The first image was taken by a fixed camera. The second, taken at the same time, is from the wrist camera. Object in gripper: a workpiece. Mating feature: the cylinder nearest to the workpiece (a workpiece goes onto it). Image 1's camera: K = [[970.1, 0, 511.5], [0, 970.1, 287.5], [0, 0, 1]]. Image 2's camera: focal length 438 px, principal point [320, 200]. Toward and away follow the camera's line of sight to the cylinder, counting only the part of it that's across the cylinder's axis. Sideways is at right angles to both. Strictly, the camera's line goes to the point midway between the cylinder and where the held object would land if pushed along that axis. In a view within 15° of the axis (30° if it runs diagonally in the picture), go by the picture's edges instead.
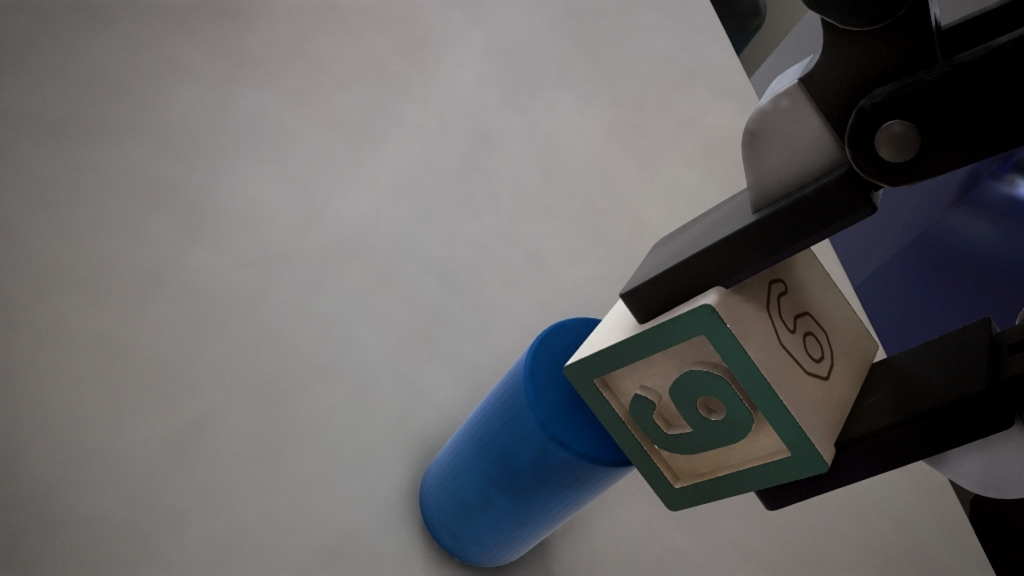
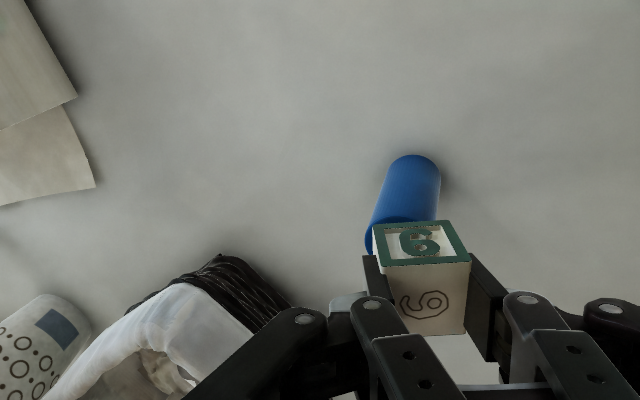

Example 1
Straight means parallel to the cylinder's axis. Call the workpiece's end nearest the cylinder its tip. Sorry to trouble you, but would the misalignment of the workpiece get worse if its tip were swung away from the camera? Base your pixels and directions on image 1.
No
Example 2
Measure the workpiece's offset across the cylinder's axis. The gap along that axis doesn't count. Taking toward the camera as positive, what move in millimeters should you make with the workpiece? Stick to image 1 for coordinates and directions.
2.1 mm
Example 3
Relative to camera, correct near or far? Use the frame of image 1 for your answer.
Near
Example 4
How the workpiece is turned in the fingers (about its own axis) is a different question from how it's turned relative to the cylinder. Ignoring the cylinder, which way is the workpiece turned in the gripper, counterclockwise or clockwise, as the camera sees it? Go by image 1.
It's turned counterclockwise in the gripper.
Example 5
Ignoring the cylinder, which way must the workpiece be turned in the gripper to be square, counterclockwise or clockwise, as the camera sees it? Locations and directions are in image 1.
It must be turned clockwise in the gripper.
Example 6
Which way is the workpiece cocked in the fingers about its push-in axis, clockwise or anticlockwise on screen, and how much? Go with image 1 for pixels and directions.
anticlockwise, 2°
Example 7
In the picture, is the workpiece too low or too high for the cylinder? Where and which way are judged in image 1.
It's too low in the picture.
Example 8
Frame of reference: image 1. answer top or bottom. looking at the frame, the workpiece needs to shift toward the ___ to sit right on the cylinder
top
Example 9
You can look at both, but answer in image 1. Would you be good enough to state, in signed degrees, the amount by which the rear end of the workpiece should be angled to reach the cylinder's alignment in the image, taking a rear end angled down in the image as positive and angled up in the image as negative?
-15°
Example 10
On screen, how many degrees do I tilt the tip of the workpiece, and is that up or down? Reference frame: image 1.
15°, down
